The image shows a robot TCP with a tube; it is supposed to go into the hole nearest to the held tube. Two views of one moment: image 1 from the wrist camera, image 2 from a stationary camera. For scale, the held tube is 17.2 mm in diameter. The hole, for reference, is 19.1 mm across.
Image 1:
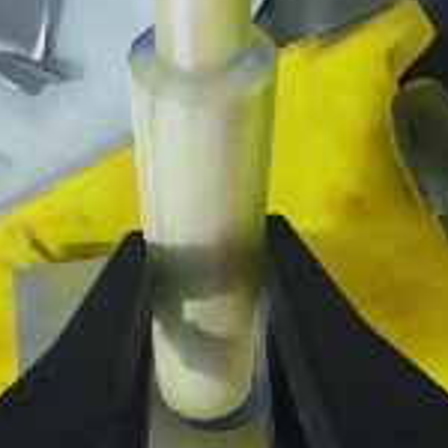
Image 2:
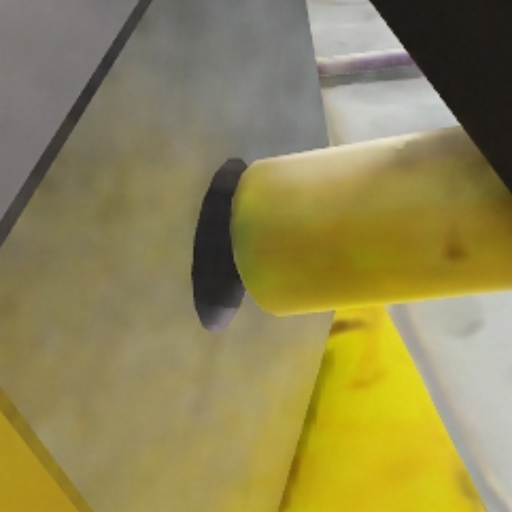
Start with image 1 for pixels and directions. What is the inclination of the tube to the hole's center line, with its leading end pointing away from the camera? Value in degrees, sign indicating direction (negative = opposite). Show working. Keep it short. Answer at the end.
If it were straight, the tube would be seen about 45° from end-on
It's seen about 28° from end-on
Its rear end leans 45 - 28 = 17° closer to the camera, so its leading end points farther from the camera
Final answer: 17
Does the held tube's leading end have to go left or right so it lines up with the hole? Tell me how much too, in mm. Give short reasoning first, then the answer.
Leading end at [204, 379], hole at [215, 394]
Gap along the axis ≈ 4.0 mm
Pushed straight in, it lands at [204, 394]
Its miss has a component of 11.3 px left
Scale that way ≈ 5.28 px/mm
Offset = 11.3 / 5.28 = 2.1 mm
Final answer: right, 2.1 mm
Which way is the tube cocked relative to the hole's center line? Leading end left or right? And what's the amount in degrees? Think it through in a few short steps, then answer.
Leading end at [204, 379]
50 mm back along its center line: [204, 208]
If it were straight, that would be at [199, 142]
The difference has a component of 4.5 px right
At about 6.91 px/mm, that's 4.5 / 6.91 = 0.7 mm
Its rear end leans asin(0.7 / 50) = 1° that way, so its leading end points left
Final answer: left, 1°
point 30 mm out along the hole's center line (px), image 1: [215, 269]
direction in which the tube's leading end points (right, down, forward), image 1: [0.02, 0.73, 0.69]
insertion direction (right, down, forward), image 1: [0.03, 0.90, 0.43]
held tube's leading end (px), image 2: [269, 237]
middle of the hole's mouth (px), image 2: [227, 244]
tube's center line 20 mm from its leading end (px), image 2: [439, 213]
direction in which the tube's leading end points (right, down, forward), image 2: [-0.93, 0.14, 0.33]
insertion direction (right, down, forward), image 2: [-0.98, -0.10, 0.15]
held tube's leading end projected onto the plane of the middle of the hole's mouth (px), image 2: [234, 233]
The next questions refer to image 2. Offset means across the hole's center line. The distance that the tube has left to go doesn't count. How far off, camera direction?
1.7 mm too far from the camera.
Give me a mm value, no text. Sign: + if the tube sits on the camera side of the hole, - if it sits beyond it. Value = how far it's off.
-1.7
